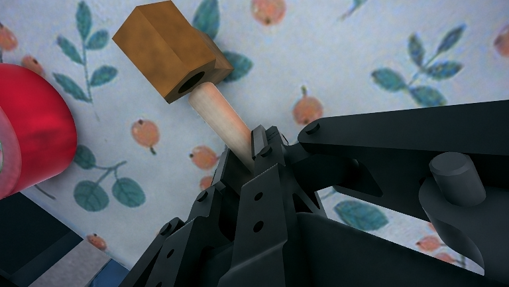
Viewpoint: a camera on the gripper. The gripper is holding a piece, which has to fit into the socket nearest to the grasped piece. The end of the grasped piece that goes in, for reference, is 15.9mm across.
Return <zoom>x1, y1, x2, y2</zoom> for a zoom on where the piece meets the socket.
<zoom>150, 60, 270, 180</zoom>
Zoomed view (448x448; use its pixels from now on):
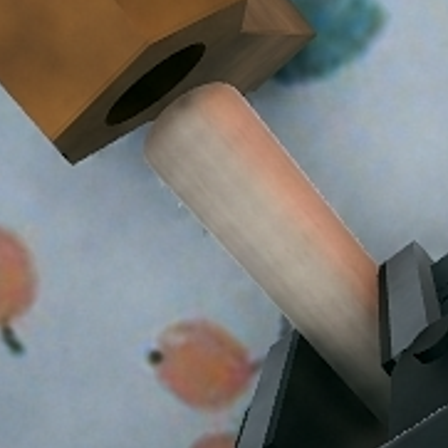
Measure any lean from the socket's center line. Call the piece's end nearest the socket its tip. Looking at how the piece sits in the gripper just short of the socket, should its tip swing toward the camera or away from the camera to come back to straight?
Its tip should swing 7° away from the camera.
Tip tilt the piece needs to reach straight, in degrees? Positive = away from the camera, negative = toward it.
+7°
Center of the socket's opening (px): (156, 85)
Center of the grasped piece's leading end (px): (172, 103)
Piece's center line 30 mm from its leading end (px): (314, 269)
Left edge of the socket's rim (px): (106, 125)
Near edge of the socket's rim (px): (146, 72)
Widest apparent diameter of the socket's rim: 127 px
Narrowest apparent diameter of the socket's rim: 29 px
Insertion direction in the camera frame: [-0.63, -0.76, -0.17]
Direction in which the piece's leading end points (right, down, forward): [-0.61, -0.73, -0.30]
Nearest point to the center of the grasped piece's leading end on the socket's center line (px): (170, 101)
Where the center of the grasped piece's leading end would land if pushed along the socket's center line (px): (158, 87)
